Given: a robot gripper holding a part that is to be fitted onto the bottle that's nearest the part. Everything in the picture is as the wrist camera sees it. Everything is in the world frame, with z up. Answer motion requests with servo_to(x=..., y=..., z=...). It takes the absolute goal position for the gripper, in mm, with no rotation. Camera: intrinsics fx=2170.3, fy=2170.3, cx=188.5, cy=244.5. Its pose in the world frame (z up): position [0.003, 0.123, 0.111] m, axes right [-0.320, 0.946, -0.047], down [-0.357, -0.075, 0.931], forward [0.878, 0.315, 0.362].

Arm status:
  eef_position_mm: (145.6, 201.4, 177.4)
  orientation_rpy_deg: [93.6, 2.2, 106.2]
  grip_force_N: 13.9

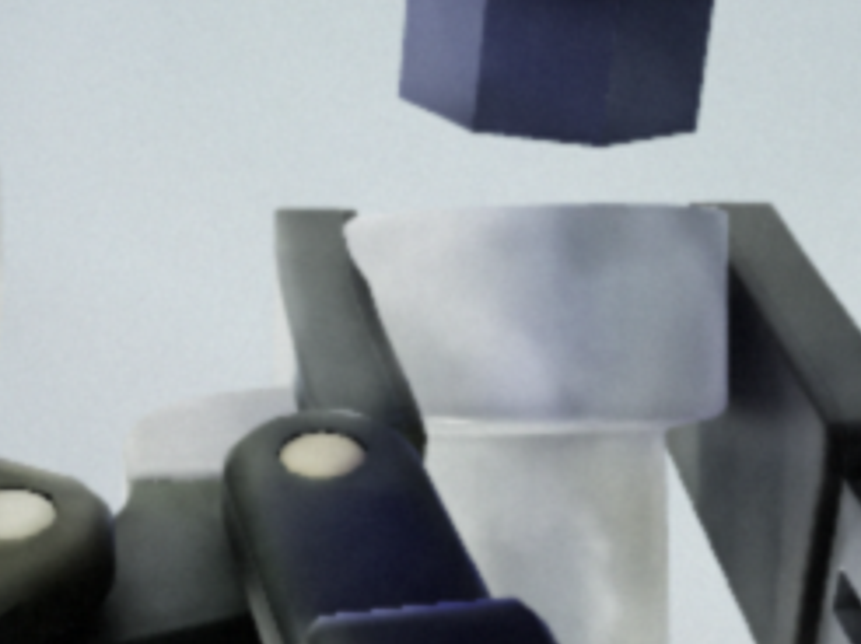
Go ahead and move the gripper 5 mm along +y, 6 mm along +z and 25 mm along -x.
servo_to(x=120.6, y=206.4, z=183.4)
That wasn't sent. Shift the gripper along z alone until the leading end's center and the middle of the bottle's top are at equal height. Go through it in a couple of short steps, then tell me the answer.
Now at (145.6, 201.4, 177.4)
Move by (0.0, 0.0, -9.4)
x: 145.6 + 0.0 = 145.6
y: 201.4 + 0.0 = 201.4
z: 177.4 - 9.4 = 168.0
Answer: servo_to(x=145.6, y=201.4, z=168.0)
